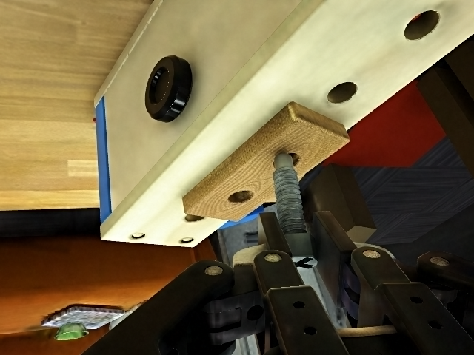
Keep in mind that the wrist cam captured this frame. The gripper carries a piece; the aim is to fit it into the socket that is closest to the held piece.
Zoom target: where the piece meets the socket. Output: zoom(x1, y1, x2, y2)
zoom(230, 90, 360, 220)
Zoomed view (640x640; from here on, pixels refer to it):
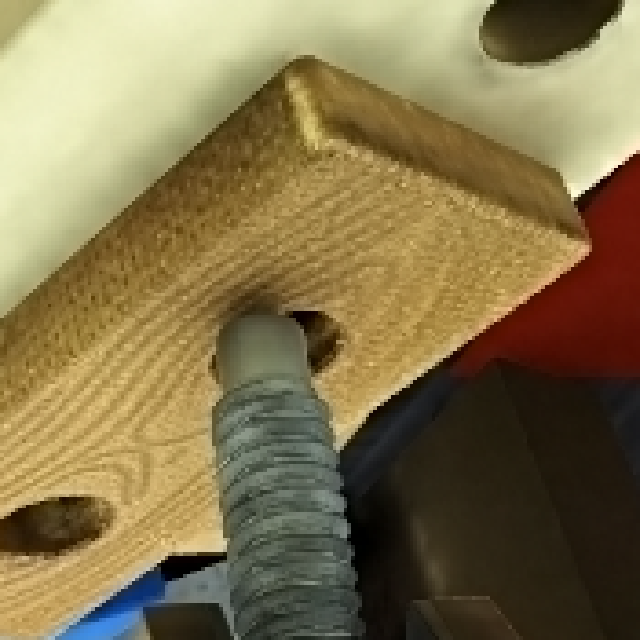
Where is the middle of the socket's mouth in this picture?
(278, 352)
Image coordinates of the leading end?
(259, 334)
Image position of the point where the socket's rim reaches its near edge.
(267, 319)
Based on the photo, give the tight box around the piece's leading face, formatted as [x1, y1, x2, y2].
[214, 308, 303, 359]
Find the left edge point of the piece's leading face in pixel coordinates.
(215, 343)
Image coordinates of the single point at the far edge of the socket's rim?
(288, 383)
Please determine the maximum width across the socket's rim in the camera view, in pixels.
132 px
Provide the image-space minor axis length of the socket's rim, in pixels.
66 px
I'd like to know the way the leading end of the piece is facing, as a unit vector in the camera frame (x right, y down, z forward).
[-0.05, -0.85, 0.53]
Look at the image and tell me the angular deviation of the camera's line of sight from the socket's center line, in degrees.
60°
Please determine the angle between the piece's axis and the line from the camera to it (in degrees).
56°
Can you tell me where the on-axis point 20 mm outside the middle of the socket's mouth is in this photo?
(336, 524)
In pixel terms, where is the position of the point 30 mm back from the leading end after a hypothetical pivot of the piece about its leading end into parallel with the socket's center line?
(352, 612)
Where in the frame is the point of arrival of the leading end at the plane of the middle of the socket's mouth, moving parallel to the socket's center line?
(250, 310)
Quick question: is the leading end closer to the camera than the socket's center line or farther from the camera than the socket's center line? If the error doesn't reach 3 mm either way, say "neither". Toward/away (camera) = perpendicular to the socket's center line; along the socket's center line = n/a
closer
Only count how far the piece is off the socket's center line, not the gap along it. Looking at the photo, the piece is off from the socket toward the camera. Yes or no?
Yes
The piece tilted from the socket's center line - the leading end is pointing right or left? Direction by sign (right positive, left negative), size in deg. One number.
9
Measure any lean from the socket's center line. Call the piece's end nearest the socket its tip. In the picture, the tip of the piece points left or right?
right
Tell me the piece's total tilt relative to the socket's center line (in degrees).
9°
